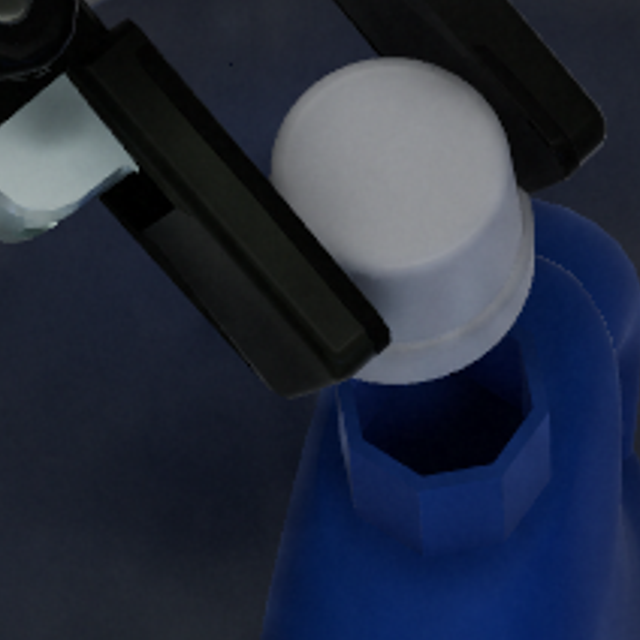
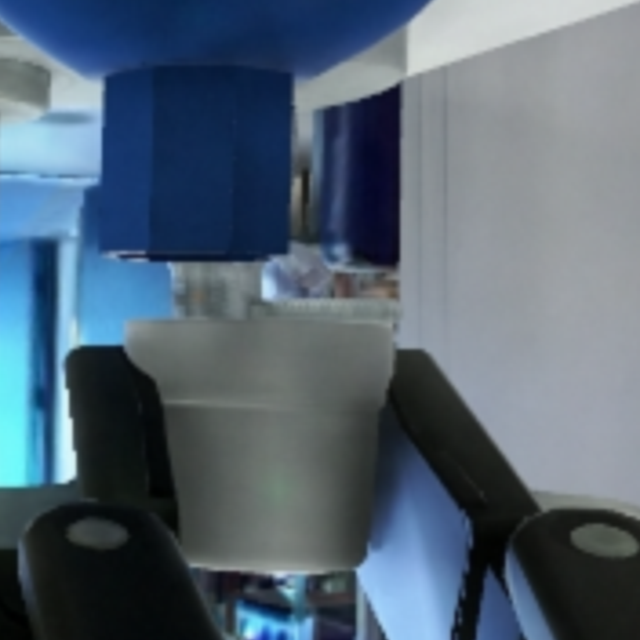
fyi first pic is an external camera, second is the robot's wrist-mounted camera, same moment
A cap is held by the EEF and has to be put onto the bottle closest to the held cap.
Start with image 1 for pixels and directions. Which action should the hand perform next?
Shift the cap 3.4 mm right and 10.7 mm toward the camera. Then push it straight on.
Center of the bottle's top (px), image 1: [442, 390]
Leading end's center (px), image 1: [396, 257]
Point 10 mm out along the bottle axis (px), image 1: [439, 350]
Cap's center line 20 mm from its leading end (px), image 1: [391, 175]
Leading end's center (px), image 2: [257, 322]
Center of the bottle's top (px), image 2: [194, 258]
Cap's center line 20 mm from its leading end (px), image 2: [252, 529]
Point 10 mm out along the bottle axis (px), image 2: [192, 355]
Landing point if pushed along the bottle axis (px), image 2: [258, 251]
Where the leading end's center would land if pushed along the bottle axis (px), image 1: [398, 285]
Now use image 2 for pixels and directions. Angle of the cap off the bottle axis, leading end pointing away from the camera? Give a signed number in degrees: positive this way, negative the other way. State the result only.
0
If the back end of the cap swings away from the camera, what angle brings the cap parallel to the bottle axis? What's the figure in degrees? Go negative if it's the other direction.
0
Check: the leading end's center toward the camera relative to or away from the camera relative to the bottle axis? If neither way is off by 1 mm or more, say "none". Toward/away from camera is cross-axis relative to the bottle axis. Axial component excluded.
Toward
